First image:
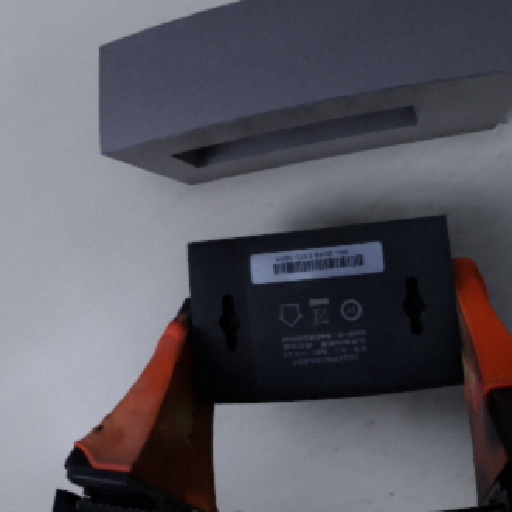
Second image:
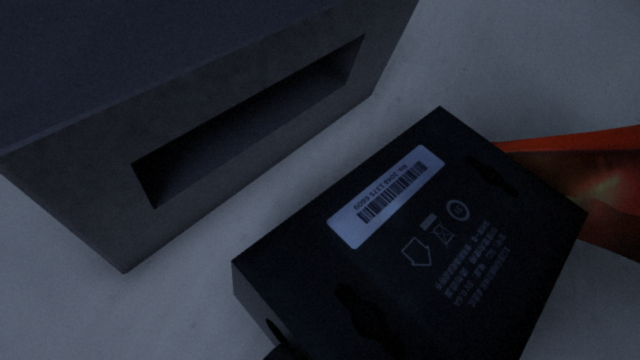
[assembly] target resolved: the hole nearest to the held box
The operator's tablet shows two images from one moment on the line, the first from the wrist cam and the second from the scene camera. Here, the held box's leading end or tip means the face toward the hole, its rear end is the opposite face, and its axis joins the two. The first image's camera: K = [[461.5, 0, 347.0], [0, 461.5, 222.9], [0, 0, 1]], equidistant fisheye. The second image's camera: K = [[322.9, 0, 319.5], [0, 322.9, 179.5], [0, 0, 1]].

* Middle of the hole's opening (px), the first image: (297, 137)
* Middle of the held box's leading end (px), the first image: (316, 234)
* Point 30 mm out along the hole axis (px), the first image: (310, 225)
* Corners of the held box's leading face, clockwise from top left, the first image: (186, 242), (445, 214), (436, 226), (211, 250)
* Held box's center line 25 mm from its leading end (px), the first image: (324, 310)
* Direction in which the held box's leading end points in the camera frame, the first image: [-0.10, -0.98, 0.17]
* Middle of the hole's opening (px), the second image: (271, 111)
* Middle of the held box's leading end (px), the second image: (350, 187)
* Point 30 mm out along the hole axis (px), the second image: (343, 178)
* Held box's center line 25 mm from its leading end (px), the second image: (417, 249)
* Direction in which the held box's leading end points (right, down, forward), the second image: [-0.69, -0.65, 0.31]
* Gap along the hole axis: 32.8 mm
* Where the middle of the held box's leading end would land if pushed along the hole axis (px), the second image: (273, 116)
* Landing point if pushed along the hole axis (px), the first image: (301, 138)
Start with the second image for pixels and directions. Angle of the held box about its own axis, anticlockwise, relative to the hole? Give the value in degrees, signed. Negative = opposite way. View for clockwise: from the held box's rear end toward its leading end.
-3
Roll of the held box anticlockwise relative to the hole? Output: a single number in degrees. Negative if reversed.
-3
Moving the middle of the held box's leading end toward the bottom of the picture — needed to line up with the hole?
No
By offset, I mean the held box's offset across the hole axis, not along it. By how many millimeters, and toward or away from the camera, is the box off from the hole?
3.0 mm away from the camera.
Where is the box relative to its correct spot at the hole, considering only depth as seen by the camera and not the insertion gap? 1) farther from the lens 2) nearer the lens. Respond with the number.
1
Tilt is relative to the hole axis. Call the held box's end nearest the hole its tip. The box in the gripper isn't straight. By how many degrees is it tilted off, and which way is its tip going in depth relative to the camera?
6°, tip away from the camera
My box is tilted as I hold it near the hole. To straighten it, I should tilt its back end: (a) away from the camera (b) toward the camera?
a
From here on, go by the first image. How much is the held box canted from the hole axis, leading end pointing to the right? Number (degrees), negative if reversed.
4
